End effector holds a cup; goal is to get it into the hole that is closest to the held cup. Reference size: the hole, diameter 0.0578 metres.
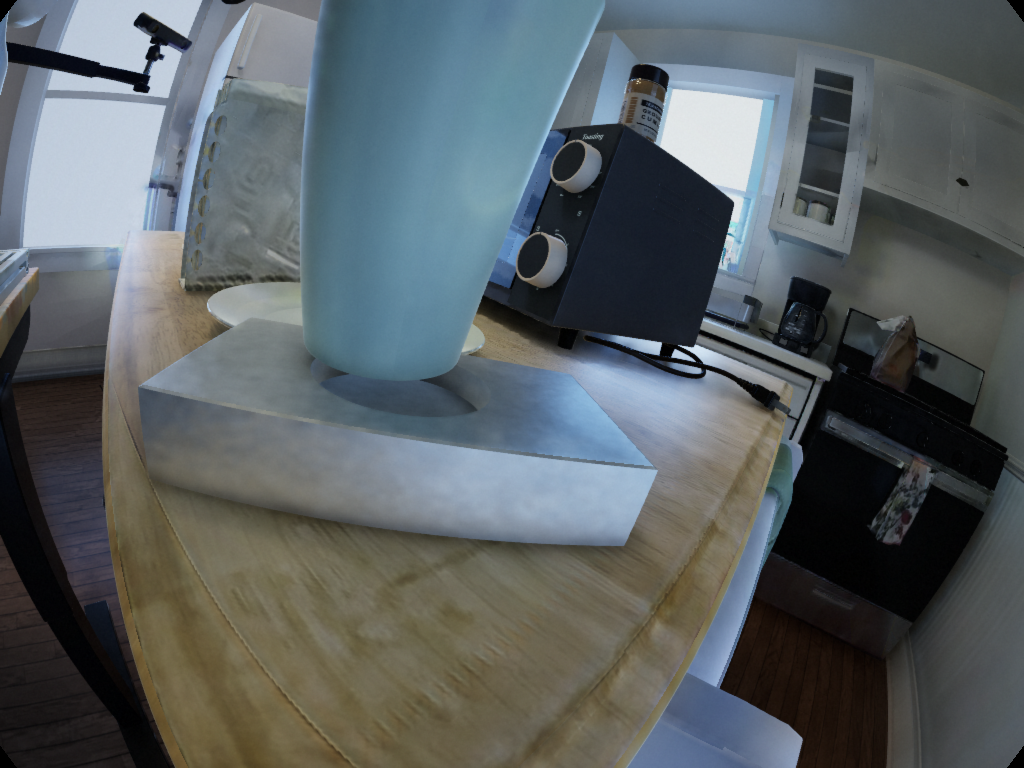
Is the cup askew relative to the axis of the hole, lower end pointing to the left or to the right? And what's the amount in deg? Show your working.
Lower end at (381, 345)
50 mm back along its center line: (407, 199)
If it were straight, that would be at (410, 199)
The difference has a component of 2.9 px to the left
At about 3.1 px/mm, that's 2.9 / 3.1 = 0.9 mm
Its rear end leans asin(0.9 / 50) = 1° that way, so its lower end points to the right
Answer: 1 degree right

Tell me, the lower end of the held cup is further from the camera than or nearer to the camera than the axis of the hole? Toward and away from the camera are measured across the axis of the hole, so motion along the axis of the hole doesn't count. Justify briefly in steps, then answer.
Lower end at (381, 345), hole at (401, 376)
Gap along the axis ≈ 4.4 mm
Pushed straight in, it lands at (379, 357)
Its miss has a component of 14.9 px further from the camera
Scale that way ≈ 0.96 px/mm
Offset = 14.9 / 0.96 = 15.5 mm
Answer: Further

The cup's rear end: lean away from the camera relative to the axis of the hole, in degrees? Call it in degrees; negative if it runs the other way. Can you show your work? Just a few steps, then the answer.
If it were straight, the cup would be seen about 74° from end-on
It's seen about 68° from end-on
Its rear end leans 74 - 68 = 6° nearer to the camera, so its lower end points further from the camera
Answer: -6
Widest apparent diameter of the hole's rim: 183 px
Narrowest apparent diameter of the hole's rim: 64 px
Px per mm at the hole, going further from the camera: 1.1
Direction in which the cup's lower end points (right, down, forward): [-0.24, 0.88, 0.40]
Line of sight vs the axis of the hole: 71 degrees
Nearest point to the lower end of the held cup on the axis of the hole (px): (404, 363)
